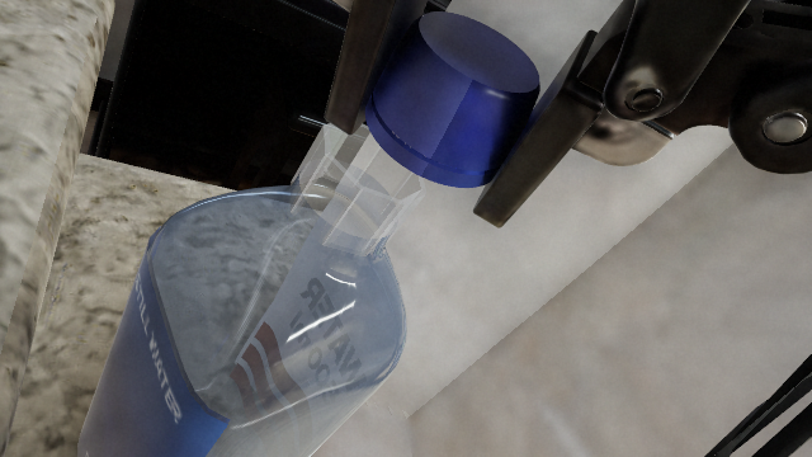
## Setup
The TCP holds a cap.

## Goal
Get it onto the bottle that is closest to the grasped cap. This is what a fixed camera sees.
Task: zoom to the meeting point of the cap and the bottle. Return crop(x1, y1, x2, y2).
crop(250, 0, 520, 270)
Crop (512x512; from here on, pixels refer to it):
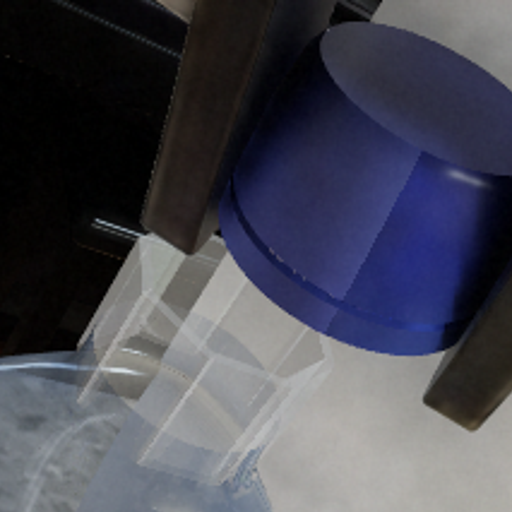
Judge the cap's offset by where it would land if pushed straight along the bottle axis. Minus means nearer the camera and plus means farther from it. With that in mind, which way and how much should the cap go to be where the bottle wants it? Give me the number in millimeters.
-5.7 mm
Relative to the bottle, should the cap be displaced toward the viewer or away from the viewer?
Toward the viewer
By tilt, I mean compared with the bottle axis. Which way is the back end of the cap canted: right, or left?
It's canted left.
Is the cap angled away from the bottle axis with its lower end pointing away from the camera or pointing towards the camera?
Away
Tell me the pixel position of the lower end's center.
(347, 260)
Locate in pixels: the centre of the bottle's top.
(238, 301)
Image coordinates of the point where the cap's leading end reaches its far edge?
(382, 201)
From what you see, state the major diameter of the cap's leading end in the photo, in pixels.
280 px
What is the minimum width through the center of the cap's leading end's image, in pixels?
153 px
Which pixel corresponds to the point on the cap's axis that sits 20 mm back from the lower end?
(430, 108)
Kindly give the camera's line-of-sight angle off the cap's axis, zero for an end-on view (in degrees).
57.8 degrees
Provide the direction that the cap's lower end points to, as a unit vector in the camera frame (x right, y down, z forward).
[-0.37, 0.63, 0.68]
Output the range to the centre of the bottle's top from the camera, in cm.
11.0 cm
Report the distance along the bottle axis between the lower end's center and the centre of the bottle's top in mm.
9.4 mm
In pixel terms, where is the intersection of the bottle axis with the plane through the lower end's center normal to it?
(281, 238)
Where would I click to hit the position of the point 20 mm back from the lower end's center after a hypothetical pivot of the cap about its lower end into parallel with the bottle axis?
(456, 113)
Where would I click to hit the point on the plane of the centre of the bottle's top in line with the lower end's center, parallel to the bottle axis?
(303, 319)
